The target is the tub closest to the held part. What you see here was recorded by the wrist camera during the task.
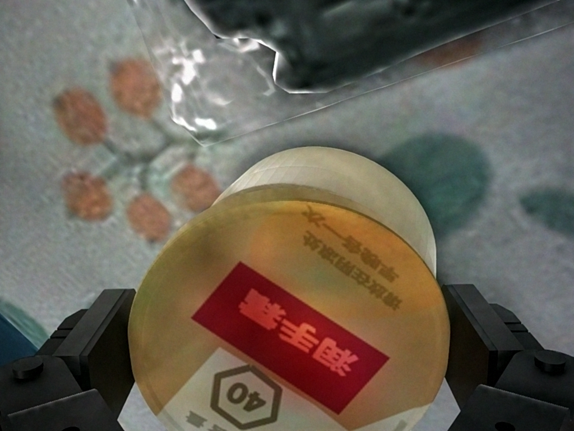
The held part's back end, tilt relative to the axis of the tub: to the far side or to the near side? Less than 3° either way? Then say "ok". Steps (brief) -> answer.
Leading end at [289, 330]
10 mm back along its center line: [289, 353]
If it were straight, that would be at [276, 357]
The difference has a component of 7.5 px to the near side
At about 3.07 px/mm, that's 7.5 / 3.07 = 2.4 mm
Its back end leans asin(2.4 / 10) = 14° that way, so its leading end points to the far side
=> near side

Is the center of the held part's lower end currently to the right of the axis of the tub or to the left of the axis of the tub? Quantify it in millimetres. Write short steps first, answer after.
Leading end at [289, 330], tub at [300, 299]
Gap along the axis ≈ 13.2 mm
Pushed straight on, it lands at [303, 298]
Its miss has a component of 2.0 px right
Scale that way ≈ 3.79 px/mm
Offset = 2.0 / 3.79 = 0.5 mm
=> right, 0.5 mm

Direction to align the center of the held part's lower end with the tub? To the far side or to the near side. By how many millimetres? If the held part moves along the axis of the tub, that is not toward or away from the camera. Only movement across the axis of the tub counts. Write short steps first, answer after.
Leading end at [289, 330], tub at [300, 299]
Gap along the axis ≈ 13.2 mm
Pushed straight on, it lands at [303, 298]
Its miss has a component of 2.4 px to the near side
Scale that way ≈ 2.9 px/mm
Offset = 2.4 / 2.9 = 0.8 mm
=> far side, 0.8 mm

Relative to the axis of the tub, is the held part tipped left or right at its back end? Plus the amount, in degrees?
right, 13°

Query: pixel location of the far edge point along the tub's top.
[263, 380]

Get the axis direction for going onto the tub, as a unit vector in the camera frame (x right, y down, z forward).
[0.29, -0.48, 0.83]

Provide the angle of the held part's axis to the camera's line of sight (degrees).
32°

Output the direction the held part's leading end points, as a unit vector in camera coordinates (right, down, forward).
[0.00, -0.36, 0.93]

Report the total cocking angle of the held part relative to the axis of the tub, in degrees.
19°
